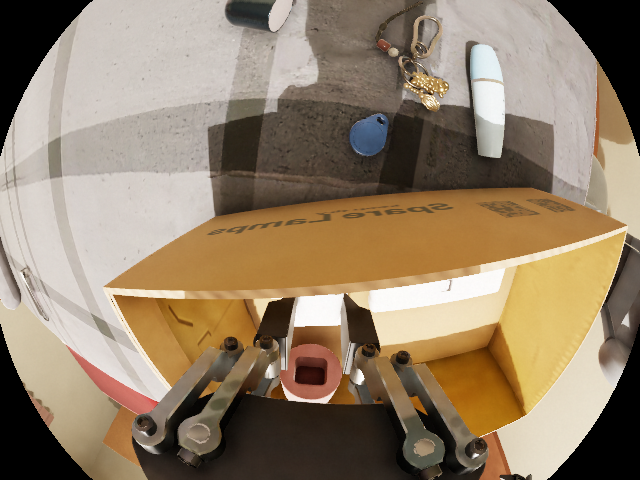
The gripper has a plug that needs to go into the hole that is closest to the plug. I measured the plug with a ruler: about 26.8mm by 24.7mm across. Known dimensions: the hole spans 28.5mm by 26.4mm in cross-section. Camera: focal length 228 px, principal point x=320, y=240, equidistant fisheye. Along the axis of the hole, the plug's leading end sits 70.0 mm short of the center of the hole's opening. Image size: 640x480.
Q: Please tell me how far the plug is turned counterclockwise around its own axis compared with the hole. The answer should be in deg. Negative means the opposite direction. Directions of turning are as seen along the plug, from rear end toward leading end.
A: +1
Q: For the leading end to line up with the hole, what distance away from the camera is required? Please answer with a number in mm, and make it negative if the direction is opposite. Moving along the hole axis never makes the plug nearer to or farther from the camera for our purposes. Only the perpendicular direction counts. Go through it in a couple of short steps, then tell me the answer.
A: Leading end at x=318, y=309, hole at x=310, y=370
Gap along the axis ≈ 70.0 mm
Pushed straight in, it lands at x=313, y=350
Its miss has a component of 19.8 px away from the camera
Scale that way ≈ 1.01 px/mm
Offset = 19.8 / 1.01 = 19.6 mm
So: -19.6
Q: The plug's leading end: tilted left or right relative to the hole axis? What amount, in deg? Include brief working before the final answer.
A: Leading end at x=318, y=309
10 mm back along its center line: x=319, y=299
If it were straight, that would be at x=319, y=300
The difference has a component of 0.3 px left
At about 1.59 px/mm, that's 0.3 / 1.59 = 0.2 mm
Its rear end leans asin(0.2 / 10) = 1° that way, so its leading end points right
So: right, 1 degree
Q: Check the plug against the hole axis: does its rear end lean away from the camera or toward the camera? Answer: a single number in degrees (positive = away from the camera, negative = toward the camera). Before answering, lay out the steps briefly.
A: Leading end at x=318, y=309
10 mm back along its center line: x=319, y=299
If it were straight, that would be at x=319, y=300
The difference has a component of 1.2 px away from the camera
At about 1.26 px/mm, that's 1.2 / 1.26 = 1.0 mm
Its rear end leans asin(1.0 / 10) = 6° that way, so its leading end points toward the camera
So: +6
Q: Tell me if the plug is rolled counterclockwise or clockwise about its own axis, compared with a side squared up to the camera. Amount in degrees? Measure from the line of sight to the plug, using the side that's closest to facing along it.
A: counterclockwise, 2 degrees
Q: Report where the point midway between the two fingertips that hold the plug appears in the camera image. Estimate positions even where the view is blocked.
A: x=320, y=292
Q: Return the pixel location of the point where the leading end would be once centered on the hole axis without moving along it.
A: x=315, y=334
